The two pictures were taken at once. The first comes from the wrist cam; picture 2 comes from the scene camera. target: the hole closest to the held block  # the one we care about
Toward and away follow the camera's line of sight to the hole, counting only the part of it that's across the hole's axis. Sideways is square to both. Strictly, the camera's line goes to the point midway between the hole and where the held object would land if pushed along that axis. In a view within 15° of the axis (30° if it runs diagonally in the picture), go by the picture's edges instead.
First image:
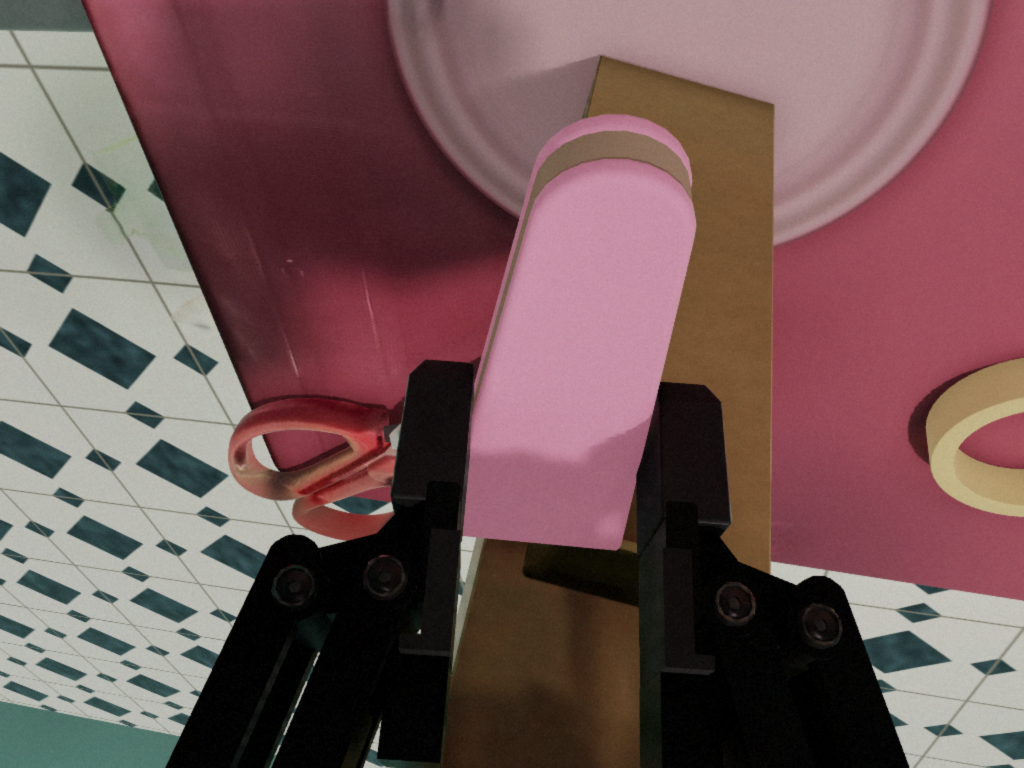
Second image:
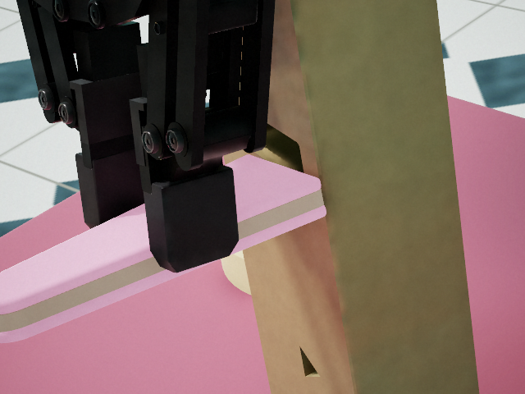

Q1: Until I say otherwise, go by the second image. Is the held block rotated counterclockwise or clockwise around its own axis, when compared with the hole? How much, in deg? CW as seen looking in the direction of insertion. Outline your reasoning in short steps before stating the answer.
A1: Across its leading end, its midline runs from (284,164) to (292,201)
Matched to the hole, that would run from (285,164) to (290,200)
So it's rolled about 8° counterclockwise
Final answer: 8° counterclockwise
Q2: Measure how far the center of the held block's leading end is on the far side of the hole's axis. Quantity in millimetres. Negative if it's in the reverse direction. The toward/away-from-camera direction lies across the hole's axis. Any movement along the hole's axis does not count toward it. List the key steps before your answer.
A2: The second image: leading end at (288,183), hole at (267,142)
The first image: leading end at (531,518), hole at (617,568)
Let g be the gap along the axis, d the offset away from the second image's camera, and s the offset downward in the second image
s ≈ 10.8 mm
In the second image it looks -0.7 mm out along the axis: 0.92 g + 0.39 d - 0.01 s = -0.7
In the first image it looks -16.5 mm across the axis (right is positive): 0.59 d - 0.81 s = -16.5
Solving: g = 4.9 mm, d = -13.1 mm
Final answer: -13.1
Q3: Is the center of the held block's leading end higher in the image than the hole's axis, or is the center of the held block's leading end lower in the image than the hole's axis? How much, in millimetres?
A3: 10.8 mm lower
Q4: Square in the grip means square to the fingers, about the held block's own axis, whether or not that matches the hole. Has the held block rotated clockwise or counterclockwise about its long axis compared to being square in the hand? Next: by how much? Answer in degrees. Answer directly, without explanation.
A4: 1° clockwise
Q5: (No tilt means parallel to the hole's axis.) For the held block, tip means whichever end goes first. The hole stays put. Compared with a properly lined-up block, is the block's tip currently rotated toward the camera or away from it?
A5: The tip is rotated 5° away from the camera.
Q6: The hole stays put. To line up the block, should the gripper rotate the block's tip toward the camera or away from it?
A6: Rotate the tip 5° toward the camera.
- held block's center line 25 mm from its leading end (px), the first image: (552,443)
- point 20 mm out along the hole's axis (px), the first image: (652,513)
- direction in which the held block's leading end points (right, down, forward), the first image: [-0.11, 0.57, 0.81]
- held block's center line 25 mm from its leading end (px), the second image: (198,222)
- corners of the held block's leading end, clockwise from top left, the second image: (249,152), (321,177), (328,215), (257,188)
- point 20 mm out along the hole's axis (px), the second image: (196,173)
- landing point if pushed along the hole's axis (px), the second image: (305,175)
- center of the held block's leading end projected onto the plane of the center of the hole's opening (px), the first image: (526,532)
